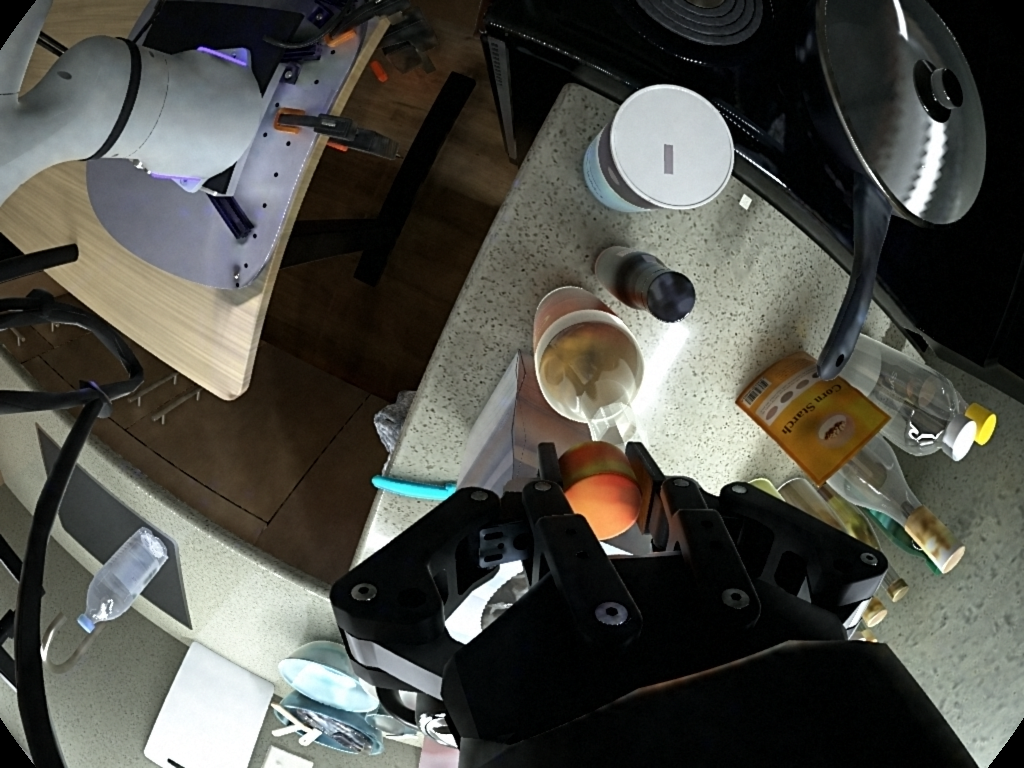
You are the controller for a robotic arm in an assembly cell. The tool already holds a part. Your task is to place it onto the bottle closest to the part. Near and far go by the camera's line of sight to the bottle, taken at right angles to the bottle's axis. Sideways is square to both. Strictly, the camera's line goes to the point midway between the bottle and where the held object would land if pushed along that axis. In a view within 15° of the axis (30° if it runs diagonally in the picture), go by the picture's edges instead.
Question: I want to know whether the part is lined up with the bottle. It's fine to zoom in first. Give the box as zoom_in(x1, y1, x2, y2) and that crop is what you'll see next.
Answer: zoom_in(460, 320, 690, 550)
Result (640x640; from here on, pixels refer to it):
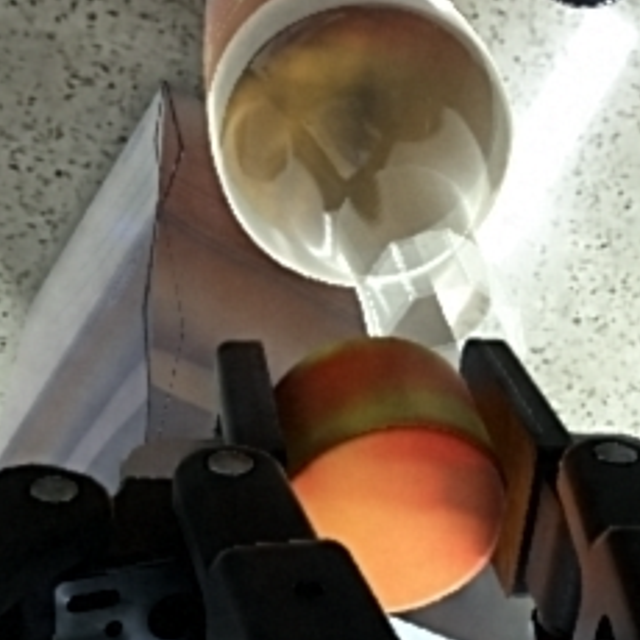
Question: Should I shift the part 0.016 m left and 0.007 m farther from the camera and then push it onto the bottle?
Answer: No. That move goes the wrong way. Shift the part 0.016 m right and 0.007 m farther from the camera. Then guide it straight on.
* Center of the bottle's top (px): x=451, y=348
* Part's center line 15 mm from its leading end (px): x=381, y=490
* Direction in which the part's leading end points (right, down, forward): [0.02, -0.38, 0.92]
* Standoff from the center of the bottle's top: 0.023 m
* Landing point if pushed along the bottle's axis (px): x=346, y=345
